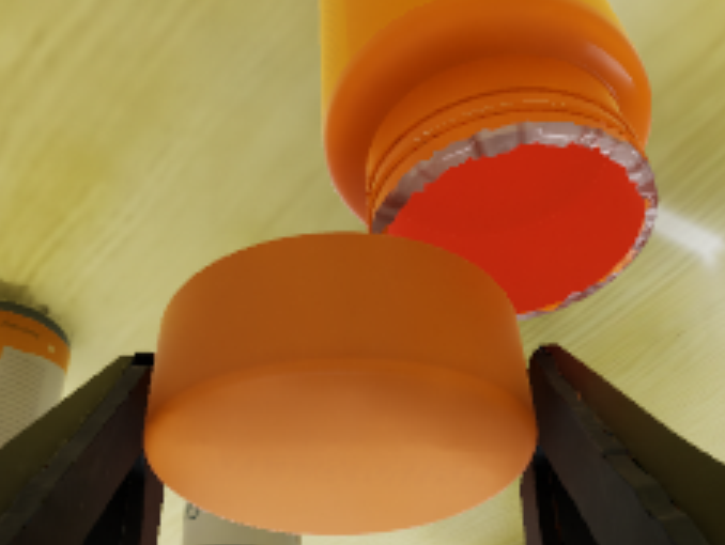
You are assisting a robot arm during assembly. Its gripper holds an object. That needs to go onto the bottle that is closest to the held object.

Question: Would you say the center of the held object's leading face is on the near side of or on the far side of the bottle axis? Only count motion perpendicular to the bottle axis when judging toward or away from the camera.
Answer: far side

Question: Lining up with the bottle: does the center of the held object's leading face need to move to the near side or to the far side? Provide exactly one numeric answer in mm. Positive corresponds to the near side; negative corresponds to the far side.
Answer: 11

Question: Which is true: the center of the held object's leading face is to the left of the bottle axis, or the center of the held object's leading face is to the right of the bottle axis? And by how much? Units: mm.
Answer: 26 mm left

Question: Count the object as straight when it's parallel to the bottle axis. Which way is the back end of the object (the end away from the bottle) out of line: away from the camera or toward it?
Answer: Toward it

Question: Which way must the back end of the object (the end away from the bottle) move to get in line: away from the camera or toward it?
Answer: Away from the camera
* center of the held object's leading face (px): x=339, y=353
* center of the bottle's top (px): x=519, y=240
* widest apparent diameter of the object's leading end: 358 px
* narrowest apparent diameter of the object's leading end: 206 px
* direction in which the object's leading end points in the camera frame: [0.01, -0.64, 0.77]
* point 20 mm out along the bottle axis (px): x=549, y=368
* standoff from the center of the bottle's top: 7 mm
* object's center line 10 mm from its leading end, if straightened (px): x=340, y=416
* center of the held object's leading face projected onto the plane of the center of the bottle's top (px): x=337, y=311
